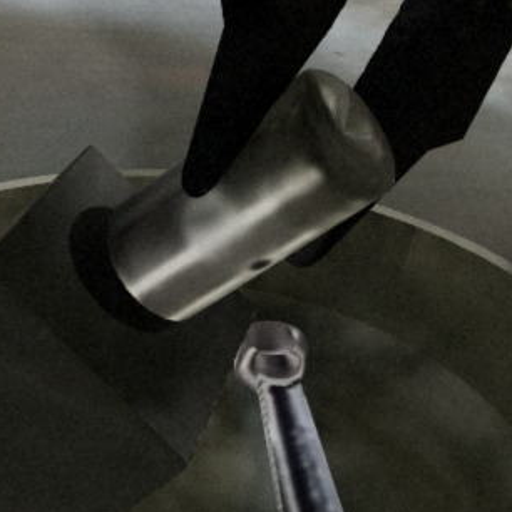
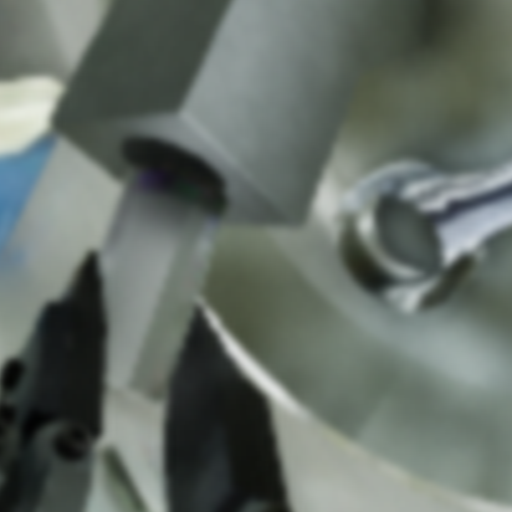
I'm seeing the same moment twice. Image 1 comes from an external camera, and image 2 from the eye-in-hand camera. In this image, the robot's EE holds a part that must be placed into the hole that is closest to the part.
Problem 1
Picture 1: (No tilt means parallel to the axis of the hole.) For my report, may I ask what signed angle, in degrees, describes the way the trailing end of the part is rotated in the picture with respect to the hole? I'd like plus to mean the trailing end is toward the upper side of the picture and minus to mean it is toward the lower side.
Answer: -5.5°

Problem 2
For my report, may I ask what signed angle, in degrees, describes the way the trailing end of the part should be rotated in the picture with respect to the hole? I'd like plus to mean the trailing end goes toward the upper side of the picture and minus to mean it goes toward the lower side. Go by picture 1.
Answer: +5.5°

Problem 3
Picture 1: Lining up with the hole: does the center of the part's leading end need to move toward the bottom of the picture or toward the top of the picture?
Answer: Up

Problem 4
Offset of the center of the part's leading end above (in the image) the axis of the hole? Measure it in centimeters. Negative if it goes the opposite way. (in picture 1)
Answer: -0.20

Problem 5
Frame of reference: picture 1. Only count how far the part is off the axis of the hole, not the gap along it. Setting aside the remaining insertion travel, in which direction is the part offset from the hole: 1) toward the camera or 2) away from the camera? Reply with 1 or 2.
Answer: 2

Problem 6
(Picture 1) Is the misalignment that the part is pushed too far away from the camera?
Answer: Yes
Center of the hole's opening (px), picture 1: (128, 267)
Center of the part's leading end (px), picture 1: (152, 261)
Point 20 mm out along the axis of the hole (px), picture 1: (201, 204)
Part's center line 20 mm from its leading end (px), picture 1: (233, 207)
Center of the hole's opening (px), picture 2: (172, 168)
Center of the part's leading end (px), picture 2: (180, 184)
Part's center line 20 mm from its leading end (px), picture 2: (151, 266)
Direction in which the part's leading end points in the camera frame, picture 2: [0.33, -0.87, 0.36]
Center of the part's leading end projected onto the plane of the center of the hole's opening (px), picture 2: (185, 173)
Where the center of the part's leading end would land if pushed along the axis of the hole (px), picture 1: (142, 270)

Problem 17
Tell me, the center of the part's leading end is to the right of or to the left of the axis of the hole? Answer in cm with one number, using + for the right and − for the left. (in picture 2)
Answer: 0.33

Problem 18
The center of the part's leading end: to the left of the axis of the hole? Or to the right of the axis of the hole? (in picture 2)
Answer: Right
